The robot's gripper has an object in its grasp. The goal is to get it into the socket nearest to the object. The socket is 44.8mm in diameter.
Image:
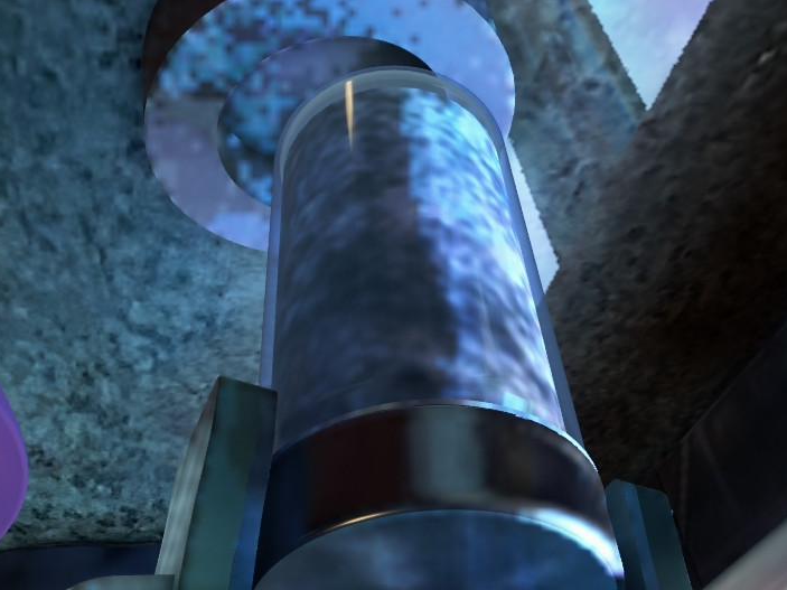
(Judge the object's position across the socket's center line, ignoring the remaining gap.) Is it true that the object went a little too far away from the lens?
Yes

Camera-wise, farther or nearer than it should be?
Farther

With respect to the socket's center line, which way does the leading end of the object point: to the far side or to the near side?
far side

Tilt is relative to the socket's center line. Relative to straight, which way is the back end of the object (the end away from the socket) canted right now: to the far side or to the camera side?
Camera side
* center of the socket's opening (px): (335, 134)
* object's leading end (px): (389, 161)
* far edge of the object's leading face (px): (405, 245)
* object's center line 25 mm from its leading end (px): (397, 246)
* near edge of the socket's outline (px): (310, 40)
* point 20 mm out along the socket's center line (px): (351, 209)
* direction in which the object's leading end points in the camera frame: [-0.05, -0.65, 0.75]
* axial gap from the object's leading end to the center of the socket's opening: 7.8 mm
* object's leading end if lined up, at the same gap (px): (341, 162)
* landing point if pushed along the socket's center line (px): (382, 133)
